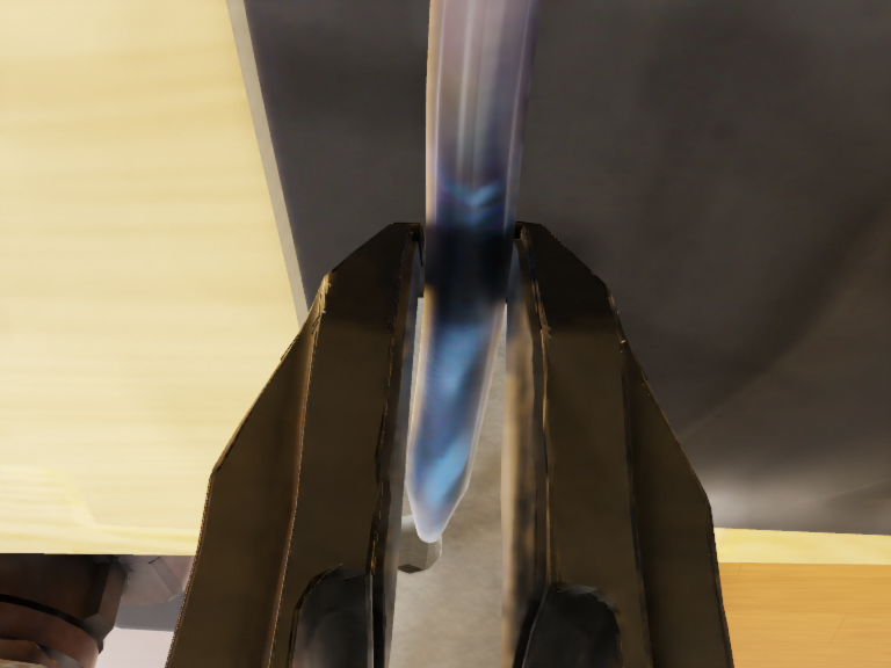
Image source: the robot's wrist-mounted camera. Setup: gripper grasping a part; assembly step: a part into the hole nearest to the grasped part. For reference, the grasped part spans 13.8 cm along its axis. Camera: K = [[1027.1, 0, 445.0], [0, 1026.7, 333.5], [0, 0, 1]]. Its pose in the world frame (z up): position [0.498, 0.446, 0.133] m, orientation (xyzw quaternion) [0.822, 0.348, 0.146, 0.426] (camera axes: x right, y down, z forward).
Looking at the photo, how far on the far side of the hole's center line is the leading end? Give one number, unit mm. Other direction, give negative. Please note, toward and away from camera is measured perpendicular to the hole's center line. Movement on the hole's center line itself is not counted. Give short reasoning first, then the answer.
Leading end at (429, 532), hole at (410, 543)
Gap along the axis ≈ 4.3 mm
Pushed straight in, it lands at (428, 543)
Its miss has a component of 2.3 px further from the camera
Scale that way ≈ 5.43 px/mm
Offset = 2.3 / 5.43 = 0.4 mm
Answer: +0.4
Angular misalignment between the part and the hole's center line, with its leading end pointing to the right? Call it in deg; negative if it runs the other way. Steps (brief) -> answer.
Leading end at (429, 532)
50 mm back along its center line: (446, 361)
If it were straight, that would be at (449, 362)
The difference has a component of 3.1 px to the left
At about 7.8 px/mm, that's 3.1 / 7.8 = 0.4 mm
Its rear end leans asin(0.4 / 50) = 0° that way
Answer: 0
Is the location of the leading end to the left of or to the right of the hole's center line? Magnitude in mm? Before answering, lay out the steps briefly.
Leading end at (429, 532), hole at (410, 543)
Gap along the axis ≈ 4.3 mm
Pushed straight in, it lands at (428, 543)
Its miss has a component of 17.2 px to the right
Scale that way ≈ 5.86 px/mm
Offset = 17.2 / 5.86 = 2.9 mm
Answer: right, 2.9 mm
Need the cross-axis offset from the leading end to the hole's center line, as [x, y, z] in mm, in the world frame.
[-2.2, -1.9, 0.4]
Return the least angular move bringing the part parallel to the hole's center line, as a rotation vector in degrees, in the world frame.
[0, 0, 0]
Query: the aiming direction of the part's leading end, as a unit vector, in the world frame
[0.66, -0.75, 0.00]
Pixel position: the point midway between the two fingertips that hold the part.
(464, 234)
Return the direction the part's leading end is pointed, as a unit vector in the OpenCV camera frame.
[-0.06, 0.59, 0.80]
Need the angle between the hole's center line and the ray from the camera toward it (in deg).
25°
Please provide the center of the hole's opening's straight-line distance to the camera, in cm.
17.9 cm
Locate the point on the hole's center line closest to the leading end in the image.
(411, 532)
